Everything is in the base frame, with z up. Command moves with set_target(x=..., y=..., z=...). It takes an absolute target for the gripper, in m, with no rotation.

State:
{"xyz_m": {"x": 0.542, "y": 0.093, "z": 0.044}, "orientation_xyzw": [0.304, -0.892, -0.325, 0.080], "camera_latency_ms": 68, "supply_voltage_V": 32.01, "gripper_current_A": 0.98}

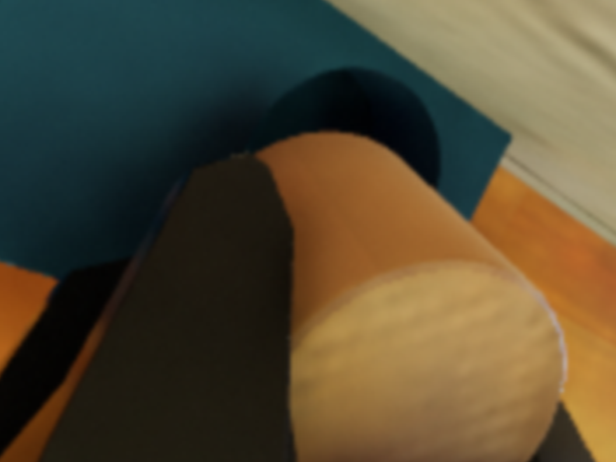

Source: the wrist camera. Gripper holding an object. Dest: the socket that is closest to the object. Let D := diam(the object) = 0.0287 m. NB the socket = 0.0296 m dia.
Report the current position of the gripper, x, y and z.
{"x": 0.542, "y": 0.093, "z": 0.044}
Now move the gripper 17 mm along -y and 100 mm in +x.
set_target(x=0.642, y=0.076, z=0.044)
